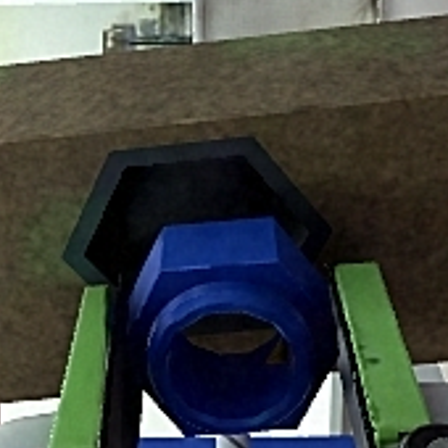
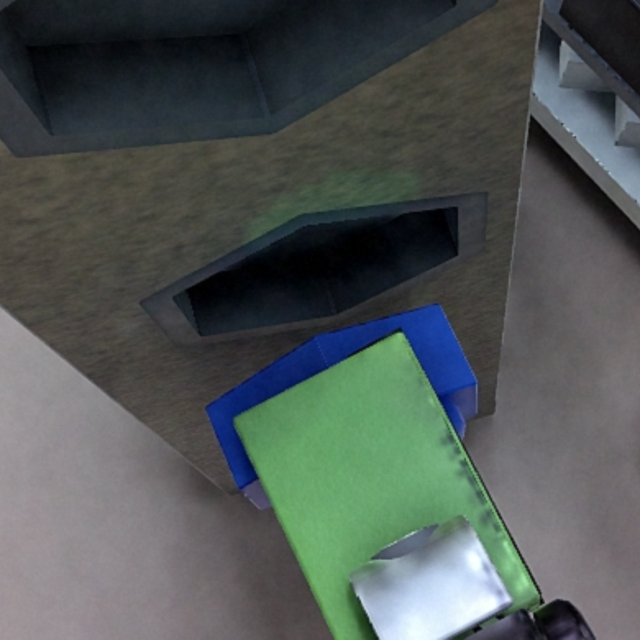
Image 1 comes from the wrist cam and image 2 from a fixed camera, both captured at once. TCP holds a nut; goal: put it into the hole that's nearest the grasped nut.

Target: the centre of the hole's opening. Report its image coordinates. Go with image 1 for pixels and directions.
(196, 243)
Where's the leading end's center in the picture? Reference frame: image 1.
(228, 302)
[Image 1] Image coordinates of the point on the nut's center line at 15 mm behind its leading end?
(230, 365)
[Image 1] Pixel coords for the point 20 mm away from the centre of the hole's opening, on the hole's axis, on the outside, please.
(199, 328)
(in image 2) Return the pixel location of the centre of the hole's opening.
(322, 275)
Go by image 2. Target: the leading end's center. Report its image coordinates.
(328, 371)
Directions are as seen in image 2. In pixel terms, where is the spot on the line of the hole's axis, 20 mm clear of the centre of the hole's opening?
(365, 412)
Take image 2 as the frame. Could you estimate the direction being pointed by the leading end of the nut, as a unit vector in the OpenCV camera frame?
[-0.39, -0.87, 0.31]
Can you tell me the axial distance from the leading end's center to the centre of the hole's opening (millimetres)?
12 mm
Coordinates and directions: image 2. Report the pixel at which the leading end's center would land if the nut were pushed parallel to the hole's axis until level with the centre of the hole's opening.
(304, 292)
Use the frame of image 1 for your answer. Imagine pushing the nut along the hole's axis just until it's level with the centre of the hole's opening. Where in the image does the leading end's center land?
(224, 253)
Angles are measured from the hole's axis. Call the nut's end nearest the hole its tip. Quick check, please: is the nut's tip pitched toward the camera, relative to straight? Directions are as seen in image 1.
No
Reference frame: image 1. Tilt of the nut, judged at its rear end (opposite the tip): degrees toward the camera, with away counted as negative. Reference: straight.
7°
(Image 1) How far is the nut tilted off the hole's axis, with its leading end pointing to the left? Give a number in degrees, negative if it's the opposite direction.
-2
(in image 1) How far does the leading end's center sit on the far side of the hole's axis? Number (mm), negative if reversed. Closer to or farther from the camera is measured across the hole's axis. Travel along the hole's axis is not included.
3
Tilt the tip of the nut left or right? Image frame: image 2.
Right
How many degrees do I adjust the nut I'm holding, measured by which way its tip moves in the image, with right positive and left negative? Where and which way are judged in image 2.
7°
